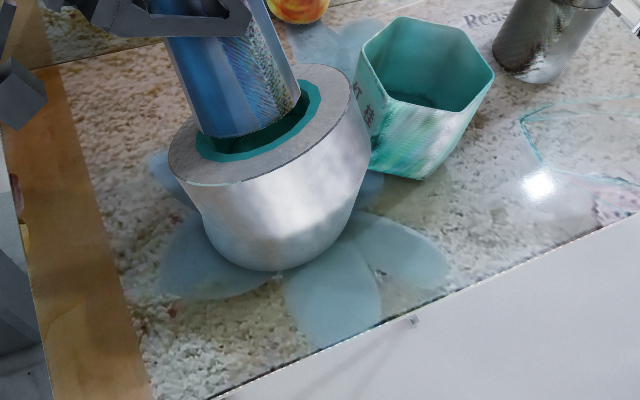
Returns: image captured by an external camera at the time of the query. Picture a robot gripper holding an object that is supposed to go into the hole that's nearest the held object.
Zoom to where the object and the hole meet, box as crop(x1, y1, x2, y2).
crop(120, 0, 360, 240)
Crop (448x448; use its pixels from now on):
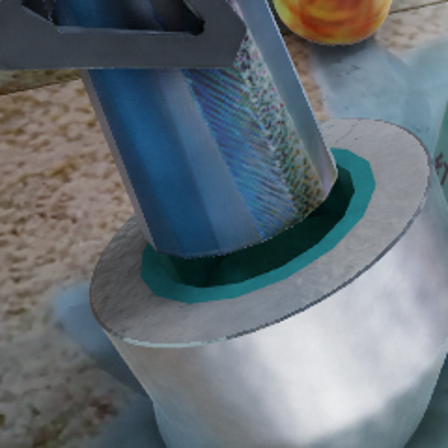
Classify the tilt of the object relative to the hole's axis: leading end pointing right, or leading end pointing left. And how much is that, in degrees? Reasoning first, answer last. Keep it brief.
Leading end at (241, 200)
50 mm back along its center line: (190, 79)
If it were straight, that would be at (182, 84)
The difference has a component of 9.7 px right
At about 2.84 px/mm, that's 9.7 / 2.84 = 3.4 mm
Its tail end leans asin(3.4 / 50) = 4° that way, so its leading end points left
Answer: left, 4°
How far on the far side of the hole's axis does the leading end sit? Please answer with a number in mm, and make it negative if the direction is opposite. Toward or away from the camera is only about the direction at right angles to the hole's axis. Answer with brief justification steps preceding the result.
Leading end at (241, 200), hole at (255, 219)
Gap along the axis ≈ 4.2 mm
Pushed straight in, it lands at (246, 209)
Its miss has a component of 12.7 px farther from the camera
Scale that way ≈ 1.21 px/mm
Offset = 12.7 / 1.21 = 10.5 mm
Answer: 10.5
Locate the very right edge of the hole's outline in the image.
(349, 172)
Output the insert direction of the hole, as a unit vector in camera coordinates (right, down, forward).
[0.33, 0.71, 0.63]
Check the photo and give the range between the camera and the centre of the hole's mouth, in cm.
36.8 cm
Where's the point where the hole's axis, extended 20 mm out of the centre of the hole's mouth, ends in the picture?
(233, 175)
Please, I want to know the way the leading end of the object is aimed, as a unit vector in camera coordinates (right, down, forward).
[0.27, 0.74, 0.61]
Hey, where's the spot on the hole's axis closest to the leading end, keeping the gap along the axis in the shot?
(250, 210)
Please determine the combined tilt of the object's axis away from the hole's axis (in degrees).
4°
